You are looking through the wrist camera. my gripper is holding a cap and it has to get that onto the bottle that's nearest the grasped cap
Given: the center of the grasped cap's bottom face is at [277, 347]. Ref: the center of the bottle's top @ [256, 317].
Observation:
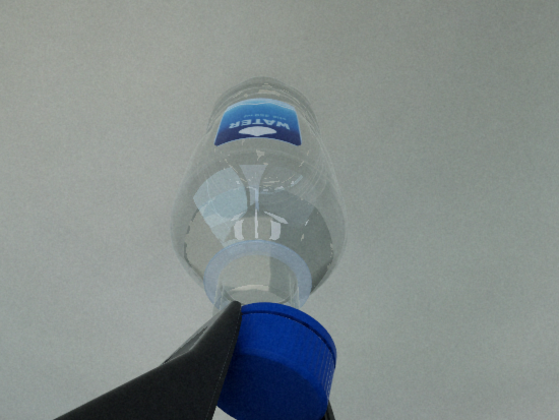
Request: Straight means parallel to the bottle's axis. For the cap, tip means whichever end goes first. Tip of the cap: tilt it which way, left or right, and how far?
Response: 15° to the left
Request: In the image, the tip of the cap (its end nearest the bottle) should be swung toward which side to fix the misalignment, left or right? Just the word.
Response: left
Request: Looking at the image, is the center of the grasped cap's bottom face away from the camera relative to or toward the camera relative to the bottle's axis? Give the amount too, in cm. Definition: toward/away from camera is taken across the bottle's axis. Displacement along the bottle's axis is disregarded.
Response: away, 0.1 cm
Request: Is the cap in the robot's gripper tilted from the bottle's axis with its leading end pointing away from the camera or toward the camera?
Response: away
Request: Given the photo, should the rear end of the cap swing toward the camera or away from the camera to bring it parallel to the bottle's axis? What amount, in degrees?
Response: away, 4°
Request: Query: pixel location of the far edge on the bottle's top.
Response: [257, 345]
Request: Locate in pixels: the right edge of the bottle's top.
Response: [300, 318]
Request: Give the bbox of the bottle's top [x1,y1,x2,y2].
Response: [212, 284, 300, 345]
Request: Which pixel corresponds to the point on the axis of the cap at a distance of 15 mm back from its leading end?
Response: [260, 396]
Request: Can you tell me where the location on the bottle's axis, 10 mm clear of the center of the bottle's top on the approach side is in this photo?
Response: [255, 346]
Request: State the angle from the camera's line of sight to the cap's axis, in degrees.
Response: 49°
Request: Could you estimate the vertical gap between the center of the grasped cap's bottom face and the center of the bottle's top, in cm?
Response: 1.0 cm
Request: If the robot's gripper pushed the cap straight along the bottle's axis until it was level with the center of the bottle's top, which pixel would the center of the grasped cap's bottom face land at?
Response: [277, 320]
